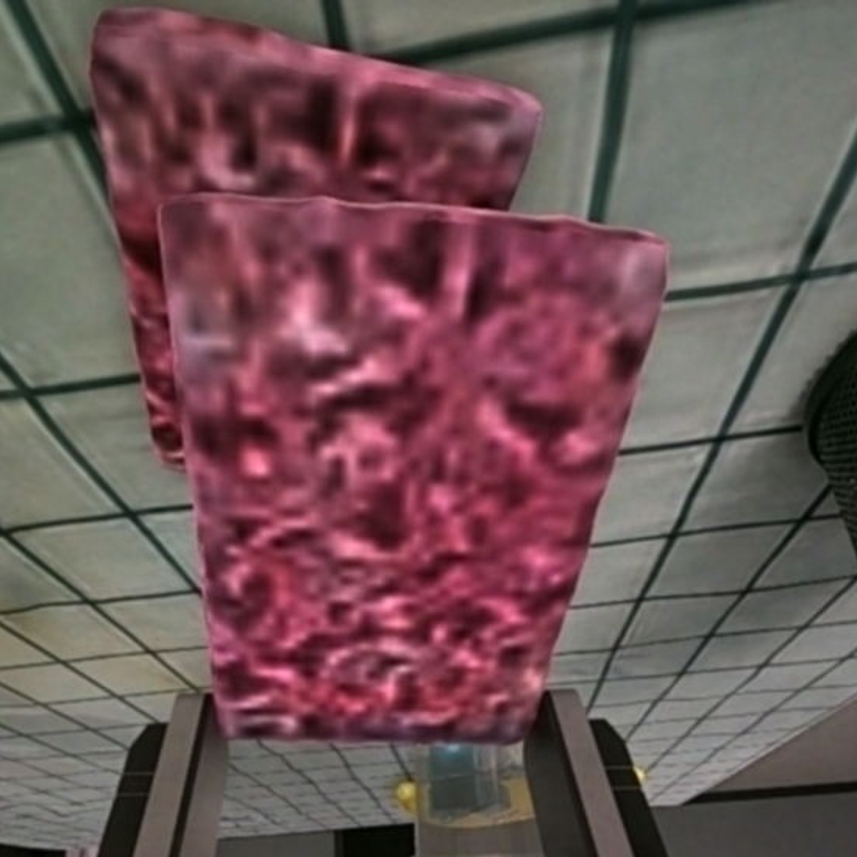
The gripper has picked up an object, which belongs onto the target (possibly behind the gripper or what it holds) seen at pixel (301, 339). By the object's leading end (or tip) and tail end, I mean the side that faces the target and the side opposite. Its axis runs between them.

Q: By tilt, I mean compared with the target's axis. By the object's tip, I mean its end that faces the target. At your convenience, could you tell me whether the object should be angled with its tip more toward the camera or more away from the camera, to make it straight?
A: Toward
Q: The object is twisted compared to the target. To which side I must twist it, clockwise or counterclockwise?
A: Clockwise
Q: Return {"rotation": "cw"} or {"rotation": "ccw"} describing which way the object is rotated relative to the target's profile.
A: {"rotation": "ccw"}
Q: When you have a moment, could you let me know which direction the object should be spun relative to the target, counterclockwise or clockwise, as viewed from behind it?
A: Clockwise
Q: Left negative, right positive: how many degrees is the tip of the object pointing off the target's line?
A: 2°
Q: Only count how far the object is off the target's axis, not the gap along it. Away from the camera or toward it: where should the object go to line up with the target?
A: Away from it
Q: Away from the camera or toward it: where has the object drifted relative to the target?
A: Toward it
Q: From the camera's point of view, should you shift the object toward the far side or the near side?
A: The far side
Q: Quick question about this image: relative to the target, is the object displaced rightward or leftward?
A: It's displaced rightward.
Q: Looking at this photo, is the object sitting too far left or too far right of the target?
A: It's sitting too far right.
